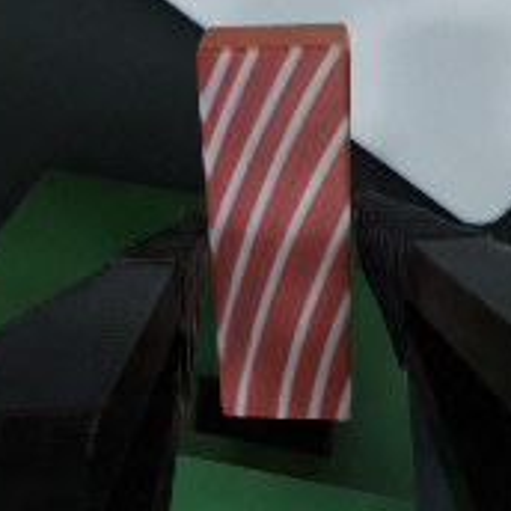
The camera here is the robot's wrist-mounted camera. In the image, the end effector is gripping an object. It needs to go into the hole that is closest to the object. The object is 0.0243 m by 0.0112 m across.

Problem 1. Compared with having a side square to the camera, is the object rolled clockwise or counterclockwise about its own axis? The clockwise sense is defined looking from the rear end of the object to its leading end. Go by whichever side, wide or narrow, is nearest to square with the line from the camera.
clockwise

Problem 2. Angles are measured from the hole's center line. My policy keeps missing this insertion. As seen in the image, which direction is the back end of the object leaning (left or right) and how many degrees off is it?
Left, 10 degrees

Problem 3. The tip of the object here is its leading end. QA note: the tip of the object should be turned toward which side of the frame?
Left

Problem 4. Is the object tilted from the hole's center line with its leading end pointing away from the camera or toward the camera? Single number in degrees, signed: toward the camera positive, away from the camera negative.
0

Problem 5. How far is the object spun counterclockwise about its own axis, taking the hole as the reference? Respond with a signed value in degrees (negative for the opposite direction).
+2

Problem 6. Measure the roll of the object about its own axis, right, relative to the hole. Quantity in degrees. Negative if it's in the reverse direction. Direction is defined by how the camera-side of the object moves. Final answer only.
+2

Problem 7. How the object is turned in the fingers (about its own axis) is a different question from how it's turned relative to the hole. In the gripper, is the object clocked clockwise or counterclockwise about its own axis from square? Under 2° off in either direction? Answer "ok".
clockwise

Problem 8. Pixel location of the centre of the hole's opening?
[262, 414]

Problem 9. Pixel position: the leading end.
[287, 398]

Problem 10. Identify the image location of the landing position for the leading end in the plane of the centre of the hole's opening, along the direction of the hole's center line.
[284, 417]

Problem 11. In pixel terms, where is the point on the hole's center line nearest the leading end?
[265, 394]
